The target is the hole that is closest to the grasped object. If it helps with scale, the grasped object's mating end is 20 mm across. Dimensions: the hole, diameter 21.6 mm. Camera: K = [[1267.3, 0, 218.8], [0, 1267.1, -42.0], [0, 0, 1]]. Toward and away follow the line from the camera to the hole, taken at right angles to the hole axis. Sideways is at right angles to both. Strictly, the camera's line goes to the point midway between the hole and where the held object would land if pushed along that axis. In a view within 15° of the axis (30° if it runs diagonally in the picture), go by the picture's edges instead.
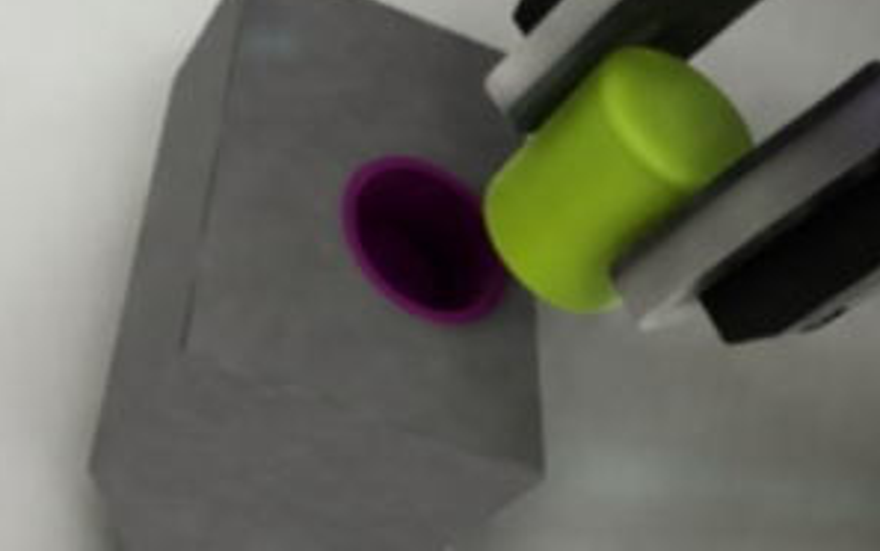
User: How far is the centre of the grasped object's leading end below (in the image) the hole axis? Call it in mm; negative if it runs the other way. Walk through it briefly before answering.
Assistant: Leading end at [555, 238], hole at [426, 236]
Gap along the axis ≈ 19.9 mm
Pushed straight in, it lands at [469, 317]
Its miss has a component of 88.4 px toward the bottom of the picture
Scale that way ≈ 8.05 px/mm
Offset = 88.4 / 8.05 = 11.0 mm
=> 11.0

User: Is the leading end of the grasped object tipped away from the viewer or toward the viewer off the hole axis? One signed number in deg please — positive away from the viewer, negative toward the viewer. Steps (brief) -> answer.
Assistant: If it were straight, the grasped object would be seen about 48° from end-on
It's seen about 49° from end-on
Its back end leans 49 - 48 = 1° away from the viewer, so its leading end points toward the viewer
=> -1

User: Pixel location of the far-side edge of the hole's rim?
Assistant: [467, 198]

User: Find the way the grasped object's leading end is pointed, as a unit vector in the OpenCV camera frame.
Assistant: [-0.39, 0.66, 0.65]

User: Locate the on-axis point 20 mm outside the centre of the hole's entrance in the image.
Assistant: [505, 152]

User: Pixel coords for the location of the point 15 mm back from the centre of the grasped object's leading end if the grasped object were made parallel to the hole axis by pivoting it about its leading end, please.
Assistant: [631, 168]
